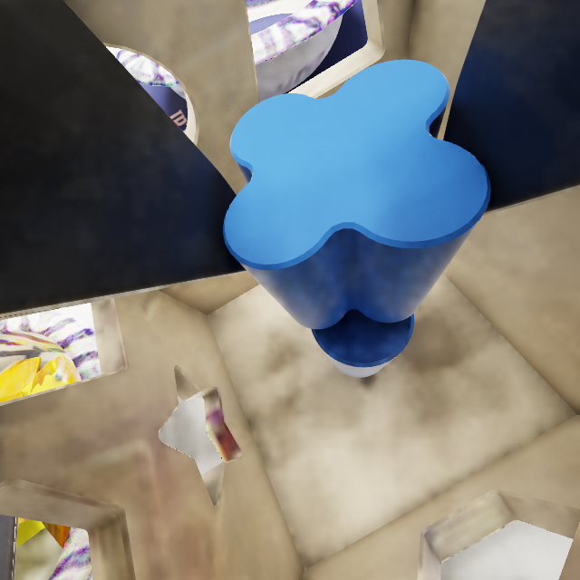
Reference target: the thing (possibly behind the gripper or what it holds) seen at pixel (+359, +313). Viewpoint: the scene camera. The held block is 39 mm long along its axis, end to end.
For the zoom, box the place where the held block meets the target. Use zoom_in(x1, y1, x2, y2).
zoom_in(200, 80, 550, 430)
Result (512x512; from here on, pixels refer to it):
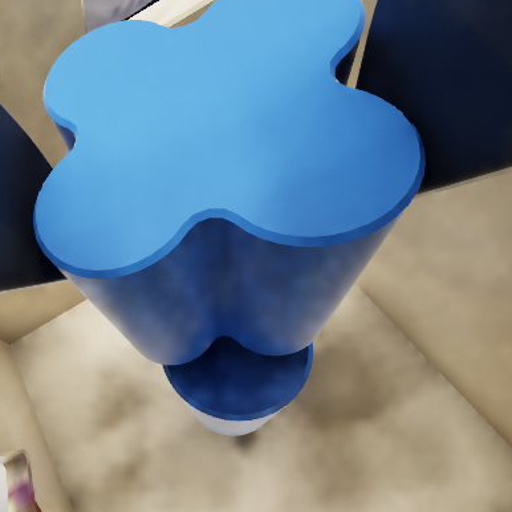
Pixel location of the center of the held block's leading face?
(214, 271)
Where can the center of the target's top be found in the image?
(232, 342)
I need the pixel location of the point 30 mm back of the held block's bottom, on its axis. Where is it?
(202, 168)
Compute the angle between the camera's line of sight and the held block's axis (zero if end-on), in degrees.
26 degrees
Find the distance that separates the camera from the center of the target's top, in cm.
7.5 cm
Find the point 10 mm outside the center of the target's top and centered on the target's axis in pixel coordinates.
(233, 326)
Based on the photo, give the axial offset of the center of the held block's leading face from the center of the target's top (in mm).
3.5 mm
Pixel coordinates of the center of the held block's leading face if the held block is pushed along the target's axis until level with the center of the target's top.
(215, 279)
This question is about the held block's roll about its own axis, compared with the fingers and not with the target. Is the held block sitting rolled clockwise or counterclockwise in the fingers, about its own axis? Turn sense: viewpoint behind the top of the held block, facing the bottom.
Clockwise
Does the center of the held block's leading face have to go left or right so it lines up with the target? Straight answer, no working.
Right
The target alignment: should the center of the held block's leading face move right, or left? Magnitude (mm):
Right, 3.2 mm
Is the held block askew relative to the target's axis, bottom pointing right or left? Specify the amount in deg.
Right, 1 degree
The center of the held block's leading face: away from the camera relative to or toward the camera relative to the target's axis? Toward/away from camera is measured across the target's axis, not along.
Away
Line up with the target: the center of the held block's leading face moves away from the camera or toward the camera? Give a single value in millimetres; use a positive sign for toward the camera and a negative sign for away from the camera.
13.7
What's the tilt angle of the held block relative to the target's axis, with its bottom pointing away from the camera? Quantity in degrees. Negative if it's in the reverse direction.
1
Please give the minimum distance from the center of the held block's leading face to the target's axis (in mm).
14.1 mm
